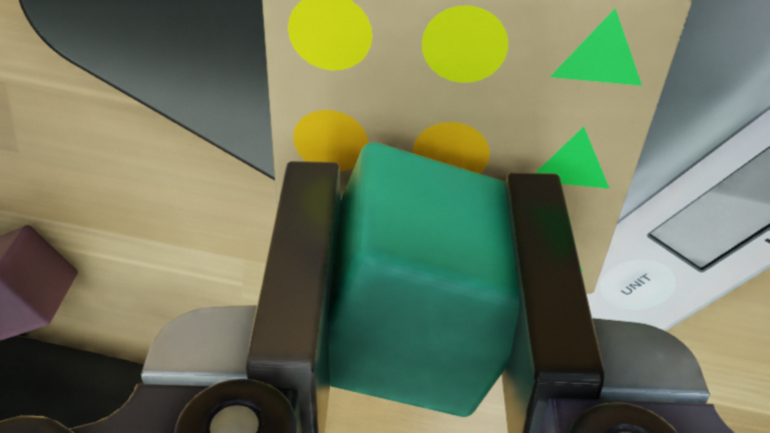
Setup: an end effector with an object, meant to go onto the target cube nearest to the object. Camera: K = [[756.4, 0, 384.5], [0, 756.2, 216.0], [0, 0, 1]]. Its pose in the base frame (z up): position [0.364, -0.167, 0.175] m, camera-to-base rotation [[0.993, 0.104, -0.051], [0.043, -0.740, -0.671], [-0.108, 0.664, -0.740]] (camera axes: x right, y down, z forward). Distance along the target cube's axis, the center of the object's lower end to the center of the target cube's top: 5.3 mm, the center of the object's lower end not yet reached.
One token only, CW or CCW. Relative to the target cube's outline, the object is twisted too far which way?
CW
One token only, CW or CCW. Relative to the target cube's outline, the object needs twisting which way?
CCW
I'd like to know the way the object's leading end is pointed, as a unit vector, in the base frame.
[-0.09, -0.04, -1.00]
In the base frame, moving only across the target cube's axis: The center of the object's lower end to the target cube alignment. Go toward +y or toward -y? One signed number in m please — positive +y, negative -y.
0.010
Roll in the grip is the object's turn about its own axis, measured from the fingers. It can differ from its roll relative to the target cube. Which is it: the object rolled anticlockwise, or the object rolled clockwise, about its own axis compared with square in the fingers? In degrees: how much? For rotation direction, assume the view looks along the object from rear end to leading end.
Clockwise, 18°
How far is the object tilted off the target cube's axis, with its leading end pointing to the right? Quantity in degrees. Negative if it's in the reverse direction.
-5
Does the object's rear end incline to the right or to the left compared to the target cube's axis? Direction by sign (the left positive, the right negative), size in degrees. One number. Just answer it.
-5
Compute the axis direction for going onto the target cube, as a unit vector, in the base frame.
[0.00, 0.00, -1.00]
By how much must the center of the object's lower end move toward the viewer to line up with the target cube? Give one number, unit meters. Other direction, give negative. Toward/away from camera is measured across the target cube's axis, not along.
0.010
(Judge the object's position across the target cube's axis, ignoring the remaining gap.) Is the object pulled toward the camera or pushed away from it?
pushed
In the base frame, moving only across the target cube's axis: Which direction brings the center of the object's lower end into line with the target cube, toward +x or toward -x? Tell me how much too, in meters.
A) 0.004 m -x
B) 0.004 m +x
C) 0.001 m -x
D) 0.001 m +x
B
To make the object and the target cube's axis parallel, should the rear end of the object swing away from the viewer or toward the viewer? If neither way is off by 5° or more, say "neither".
neither
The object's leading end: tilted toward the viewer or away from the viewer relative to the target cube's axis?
Away
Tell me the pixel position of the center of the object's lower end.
(417, 222)
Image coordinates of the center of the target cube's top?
(451, 153)
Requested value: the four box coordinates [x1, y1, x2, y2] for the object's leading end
[315, 133, 528, 296]
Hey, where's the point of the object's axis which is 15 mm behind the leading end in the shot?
(419, 291)
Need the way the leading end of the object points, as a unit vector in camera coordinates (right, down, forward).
[0.02, -0.64, 0.77]
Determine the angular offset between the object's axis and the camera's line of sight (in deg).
40°
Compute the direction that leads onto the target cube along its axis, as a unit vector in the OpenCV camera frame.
[0.11, -0.66, 0.74]
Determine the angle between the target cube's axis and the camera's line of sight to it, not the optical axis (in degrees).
37°
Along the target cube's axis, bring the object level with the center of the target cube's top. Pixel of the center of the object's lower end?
(420, 200)
